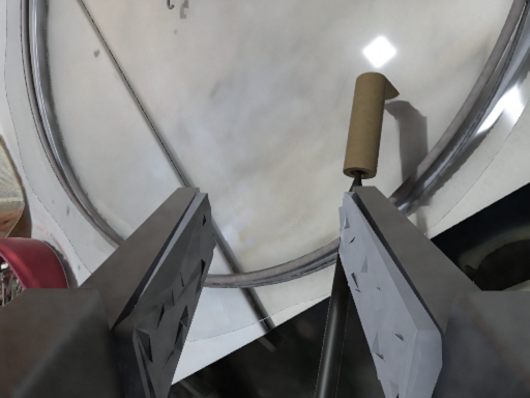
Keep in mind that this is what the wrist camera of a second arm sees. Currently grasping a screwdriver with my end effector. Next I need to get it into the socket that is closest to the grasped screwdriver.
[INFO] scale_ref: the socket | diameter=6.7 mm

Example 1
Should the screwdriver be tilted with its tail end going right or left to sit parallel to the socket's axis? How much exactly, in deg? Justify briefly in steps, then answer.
Leading end at (358,174)
50 mm back along its center line: (337,313)
If it were straight, that would be at (340,314)
The difference has a component of 2.4 px left
At about 3.21 px/mm, that's 2.4 / 3.21 = 0.7 mm
Its tail end leans asin(0.7 / 50) = 1° that way, so its leading end points right
So: Right, 1°

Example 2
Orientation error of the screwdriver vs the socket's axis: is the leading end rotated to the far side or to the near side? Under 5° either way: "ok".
Far side

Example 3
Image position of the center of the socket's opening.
(359,173)

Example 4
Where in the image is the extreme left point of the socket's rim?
(349,172)

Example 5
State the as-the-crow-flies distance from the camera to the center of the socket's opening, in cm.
13.0 cm

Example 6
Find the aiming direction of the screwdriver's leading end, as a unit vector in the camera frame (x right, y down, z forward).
[0.23, -0.90, 0.36]

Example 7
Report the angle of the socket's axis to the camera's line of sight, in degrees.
69°

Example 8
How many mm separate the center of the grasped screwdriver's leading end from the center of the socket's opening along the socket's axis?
1.0 mm

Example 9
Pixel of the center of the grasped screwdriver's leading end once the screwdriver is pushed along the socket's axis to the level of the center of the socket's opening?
(358,171)
